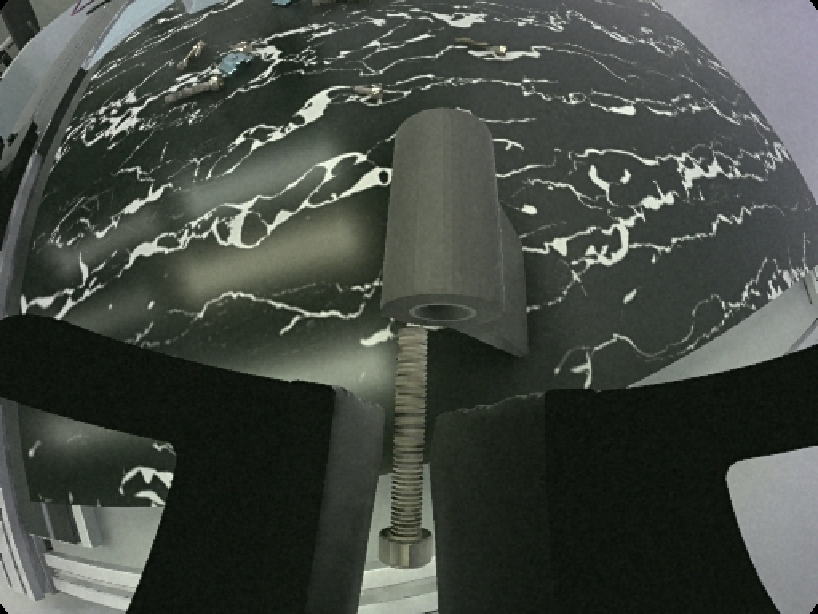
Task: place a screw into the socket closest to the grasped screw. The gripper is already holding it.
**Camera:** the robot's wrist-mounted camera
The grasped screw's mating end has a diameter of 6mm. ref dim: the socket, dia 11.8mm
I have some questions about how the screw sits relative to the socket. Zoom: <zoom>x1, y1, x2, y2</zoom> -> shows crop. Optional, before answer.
<zoom>260, 250, 540, 530</zoom>
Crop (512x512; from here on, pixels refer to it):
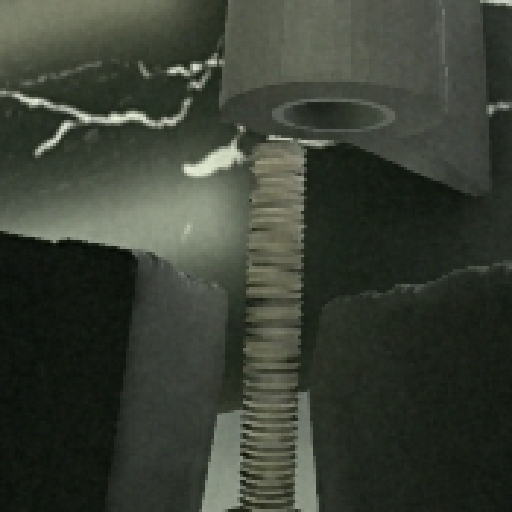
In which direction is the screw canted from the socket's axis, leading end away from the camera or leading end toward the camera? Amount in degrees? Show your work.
If it were straight, the screw would be seen about 77° from end-on
It's seen about 76° from end-on
Its back end leans 77 - 76 = 1° toward the camera, so its leading end points away from the camera
So: away, 1°
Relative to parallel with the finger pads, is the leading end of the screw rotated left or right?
left
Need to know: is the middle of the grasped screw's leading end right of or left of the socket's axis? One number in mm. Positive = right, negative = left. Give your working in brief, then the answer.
Leading end at [278, 145], socket at [333, 116]
Gap along the axis ≈ 4.1 mm
Pushed straight in, it lands at [280, 108]
Its miss has a component of 53.6 px left
Scale that way ≈ 9.04 px/mm
Offset = 53.6 / 9.04 = 5.9 mm
So: -5.9
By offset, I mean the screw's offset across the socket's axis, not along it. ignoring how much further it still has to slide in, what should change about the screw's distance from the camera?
make it farther
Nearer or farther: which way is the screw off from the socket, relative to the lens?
Nearer
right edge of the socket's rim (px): [386, 118]
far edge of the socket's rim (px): [331, 129]
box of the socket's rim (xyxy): [280, 101, 386, 129]
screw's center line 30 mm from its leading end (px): [269, 428]
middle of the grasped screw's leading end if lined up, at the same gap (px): [332, 152]
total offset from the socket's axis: 6.4 mm
